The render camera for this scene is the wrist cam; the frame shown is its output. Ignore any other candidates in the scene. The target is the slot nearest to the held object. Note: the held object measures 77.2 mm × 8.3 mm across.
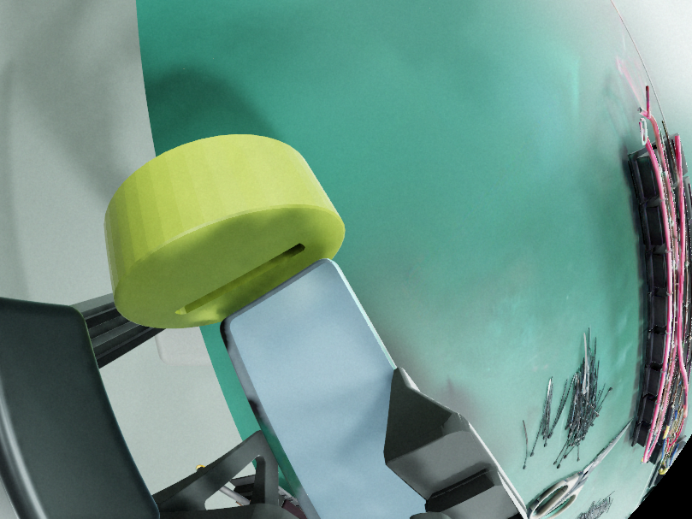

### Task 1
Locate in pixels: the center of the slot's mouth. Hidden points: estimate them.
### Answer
[236, 283]
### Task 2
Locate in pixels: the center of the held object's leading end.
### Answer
[270, 291]
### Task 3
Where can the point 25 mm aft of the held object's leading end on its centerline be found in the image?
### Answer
[289, 333]
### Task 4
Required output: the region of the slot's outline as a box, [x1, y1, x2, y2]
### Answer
[175, 244, 304, 314]
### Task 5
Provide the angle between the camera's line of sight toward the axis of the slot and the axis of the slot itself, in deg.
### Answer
69
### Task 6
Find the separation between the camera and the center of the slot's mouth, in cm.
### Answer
17.0 cm
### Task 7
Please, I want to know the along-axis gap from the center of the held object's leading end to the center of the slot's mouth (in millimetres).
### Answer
8
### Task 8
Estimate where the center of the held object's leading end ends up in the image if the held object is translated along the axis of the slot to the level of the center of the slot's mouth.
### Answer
[264, 279]
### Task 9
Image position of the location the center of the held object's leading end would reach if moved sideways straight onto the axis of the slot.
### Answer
[241, 296]
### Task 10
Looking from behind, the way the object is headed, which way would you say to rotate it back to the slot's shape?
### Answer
Clockwise.
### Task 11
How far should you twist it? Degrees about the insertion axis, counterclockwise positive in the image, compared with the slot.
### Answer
-8
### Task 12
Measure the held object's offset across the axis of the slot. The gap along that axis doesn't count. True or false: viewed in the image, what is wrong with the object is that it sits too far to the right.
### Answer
True
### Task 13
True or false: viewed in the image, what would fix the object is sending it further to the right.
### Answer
False
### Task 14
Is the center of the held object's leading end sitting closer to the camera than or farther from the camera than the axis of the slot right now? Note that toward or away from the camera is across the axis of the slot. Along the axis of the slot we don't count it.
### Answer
farther
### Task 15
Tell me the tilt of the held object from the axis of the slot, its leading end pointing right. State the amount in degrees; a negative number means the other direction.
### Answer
-1
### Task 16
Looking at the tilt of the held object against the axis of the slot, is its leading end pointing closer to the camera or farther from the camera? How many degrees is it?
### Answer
1° farther
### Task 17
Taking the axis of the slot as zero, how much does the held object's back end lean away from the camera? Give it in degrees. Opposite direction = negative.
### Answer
-1
